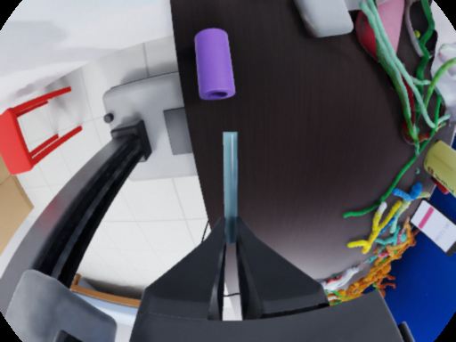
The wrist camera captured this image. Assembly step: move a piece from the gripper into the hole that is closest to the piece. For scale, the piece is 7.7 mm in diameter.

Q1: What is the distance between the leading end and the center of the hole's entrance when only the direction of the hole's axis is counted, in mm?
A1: 21.9

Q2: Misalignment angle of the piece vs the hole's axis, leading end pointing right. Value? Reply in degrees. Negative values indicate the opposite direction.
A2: 5.8

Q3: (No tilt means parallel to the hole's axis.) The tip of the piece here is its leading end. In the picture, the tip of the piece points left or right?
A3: right

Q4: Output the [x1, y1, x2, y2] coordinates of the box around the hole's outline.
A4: [207, 91, 227, 98]

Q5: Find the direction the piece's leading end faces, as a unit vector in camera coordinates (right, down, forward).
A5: [-0.01, -0.98, -0.20]

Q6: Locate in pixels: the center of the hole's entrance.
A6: (217, 95)

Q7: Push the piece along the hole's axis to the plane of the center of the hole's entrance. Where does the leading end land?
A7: (225, 94)

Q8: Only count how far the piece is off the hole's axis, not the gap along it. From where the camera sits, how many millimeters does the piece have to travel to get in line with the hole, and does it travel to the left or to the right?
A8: 4.7 mm, to the left

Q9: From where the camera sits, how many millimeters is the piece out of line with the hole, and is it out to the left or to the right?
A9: 4.7 mm, to the right

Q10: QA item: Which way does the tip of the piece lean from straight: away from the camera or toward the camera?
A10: The tip leans 3.9° toward the camera.

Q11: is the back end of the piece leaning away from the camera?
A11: yes

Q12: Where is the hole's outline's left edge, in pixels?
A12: (207, 96)

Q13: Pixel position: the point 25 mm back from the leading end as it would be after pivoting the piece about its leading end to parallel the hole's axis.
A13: (235, 176)

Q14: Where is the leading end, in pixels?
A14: (230, 132)

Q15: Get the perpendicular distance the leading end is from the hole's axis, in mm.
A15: 4.7
